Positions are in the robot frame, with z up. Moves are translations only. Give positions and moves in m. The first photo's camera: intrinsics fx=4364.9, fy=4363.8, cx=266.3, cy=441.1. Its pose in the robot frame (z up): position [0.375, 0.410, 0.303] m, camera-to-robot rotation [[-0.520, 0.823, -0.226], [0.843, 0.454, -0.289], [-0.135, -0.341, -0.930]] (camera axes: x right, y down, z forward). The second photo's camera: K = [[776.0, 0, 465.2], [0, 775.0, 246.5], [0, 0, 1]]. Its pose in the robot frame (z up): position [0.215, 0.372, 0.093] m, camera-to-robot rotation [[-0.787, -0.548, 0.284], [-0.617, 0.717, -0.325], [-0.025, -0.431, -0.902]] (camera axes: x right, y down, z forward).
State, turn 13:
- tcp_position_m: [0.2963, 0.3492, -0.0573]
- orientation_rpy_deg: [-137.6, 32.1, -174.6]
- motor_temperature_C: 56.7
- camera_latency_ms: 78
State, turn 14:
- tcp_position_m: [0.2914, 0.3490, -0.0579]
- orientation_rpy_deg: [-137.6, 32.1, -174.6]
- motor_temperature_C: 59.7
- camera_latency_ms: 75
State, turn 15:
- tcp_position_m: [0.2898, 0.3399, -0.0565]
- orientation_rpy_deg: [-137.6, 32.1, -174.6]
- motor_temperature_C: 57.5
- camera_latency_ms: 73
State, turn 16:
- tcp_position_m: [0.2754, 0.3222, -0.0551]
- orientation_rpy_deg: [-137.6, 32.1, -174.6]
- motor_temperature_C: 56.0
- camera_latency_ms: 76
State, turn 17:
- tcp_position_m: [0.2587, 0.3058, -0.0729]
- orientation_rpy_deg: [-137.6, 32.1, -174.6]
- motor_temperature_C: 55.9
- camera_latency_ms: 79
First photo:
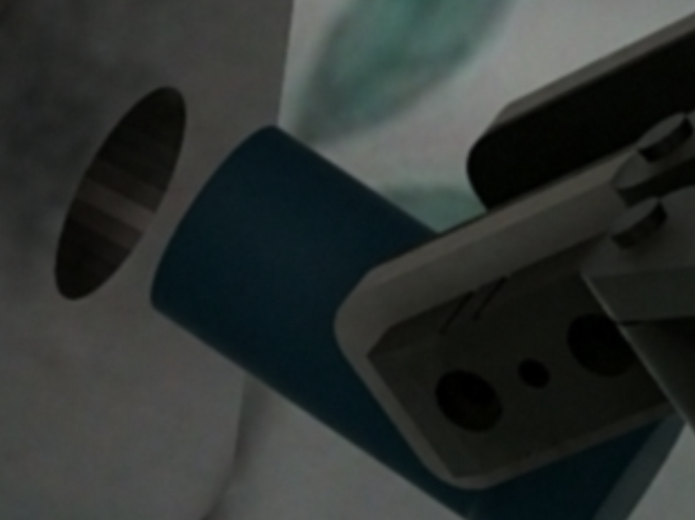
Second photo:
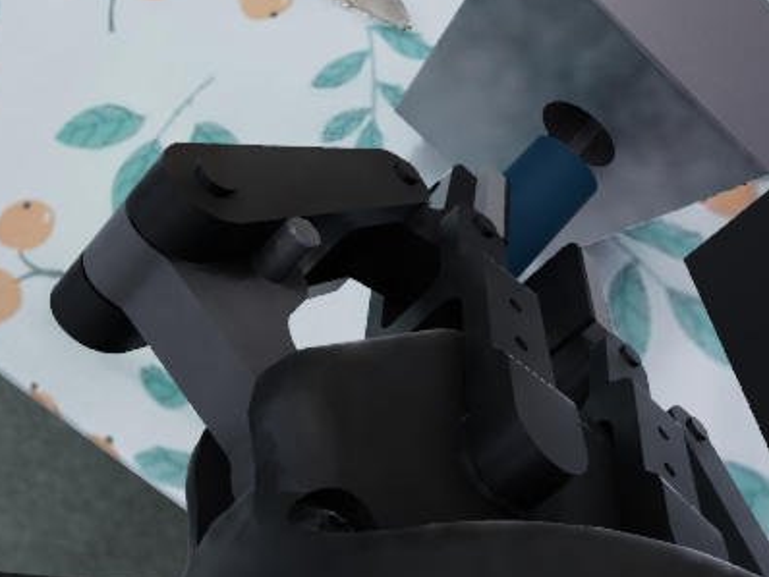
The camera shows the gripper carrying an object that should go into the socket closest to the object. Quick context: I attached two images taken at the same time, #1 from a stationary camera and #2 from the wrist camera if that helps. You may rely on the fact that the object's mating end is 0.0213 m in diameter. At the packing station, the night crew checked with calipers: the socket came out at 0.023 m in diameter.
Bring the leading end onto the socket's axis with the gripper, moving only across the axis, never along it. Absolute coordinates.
[0.2612, 0.3058, -0.0720]
